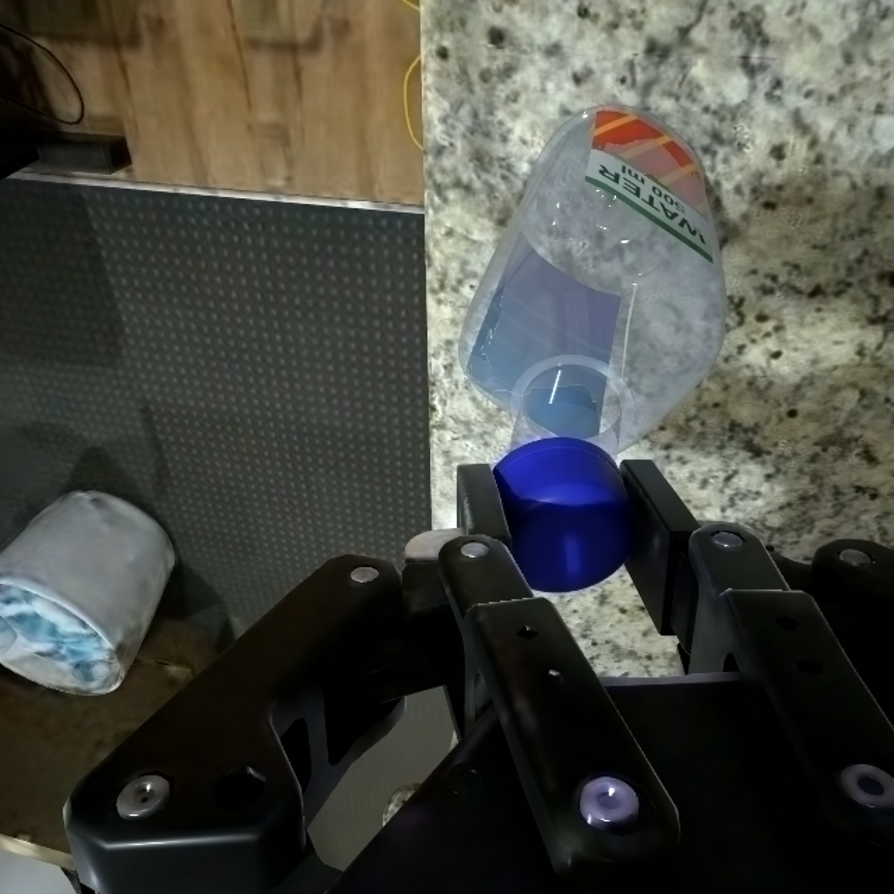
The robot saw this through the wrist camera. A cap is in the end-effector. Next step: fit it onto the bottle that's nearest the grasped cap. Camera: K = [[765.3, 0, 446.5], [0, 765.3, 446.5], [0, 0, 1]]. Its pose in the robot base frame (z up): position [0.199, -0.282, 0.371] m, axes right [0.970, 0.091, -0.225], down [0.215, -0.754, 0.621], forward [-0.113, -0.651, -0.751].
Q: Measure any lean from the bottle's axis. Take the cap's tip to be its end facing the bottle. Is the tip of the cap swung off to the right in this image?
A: No.
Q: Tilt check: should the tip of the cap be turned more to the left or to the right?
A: right
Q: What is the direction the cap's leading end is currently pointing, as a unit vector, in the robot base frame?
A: [-0.26, -0.08, -0.96]
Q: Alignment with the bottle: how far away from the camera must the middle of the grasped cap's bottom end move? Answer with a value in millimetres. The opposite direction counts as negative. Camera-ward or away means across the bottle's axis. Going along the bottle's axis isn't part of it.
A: -3.4
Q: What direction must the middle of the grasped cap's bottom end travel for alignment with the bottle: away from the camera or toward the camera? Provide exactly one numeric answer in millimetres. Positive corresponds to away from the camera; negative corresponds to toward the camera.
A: -3.4
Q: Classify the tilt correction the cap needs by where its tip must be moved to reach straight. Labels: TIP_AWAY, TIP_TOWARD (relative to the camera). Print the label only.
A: TIP_TOWARD
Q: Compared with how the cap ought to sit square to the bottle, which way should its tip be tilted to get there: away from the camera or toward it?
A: Toward it
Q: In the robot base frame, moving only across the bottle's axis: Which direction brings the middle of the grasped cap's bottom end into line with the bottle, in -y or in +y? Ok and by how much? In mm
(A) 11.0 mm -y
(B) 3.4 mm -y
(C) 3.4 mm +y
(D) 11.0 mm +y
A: C
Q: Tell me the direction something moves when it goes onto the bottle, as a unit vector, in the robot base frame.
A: [0.00, 0.00, -1.00]
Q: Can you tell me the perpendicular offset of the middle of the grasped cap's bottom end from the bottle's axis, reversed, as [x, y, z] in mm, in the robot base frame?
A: [0.4, 3.4, 0.0]
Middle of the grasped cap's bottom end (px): (552, 491)
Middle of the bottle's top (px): (562, 446)
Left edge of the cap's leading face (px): (483, 490)
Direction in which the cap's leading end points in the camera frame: [-0.04, -0.59, 0.80]
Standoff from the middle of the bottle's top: 12.2 mm
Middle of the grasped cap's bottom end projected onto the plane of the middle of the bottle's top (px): (558, 457)
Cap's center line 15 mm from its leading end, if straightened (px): (543, 539)
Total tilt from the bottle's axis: 16 degrees
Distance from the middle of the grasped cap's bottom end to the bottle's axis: 3.4 mm
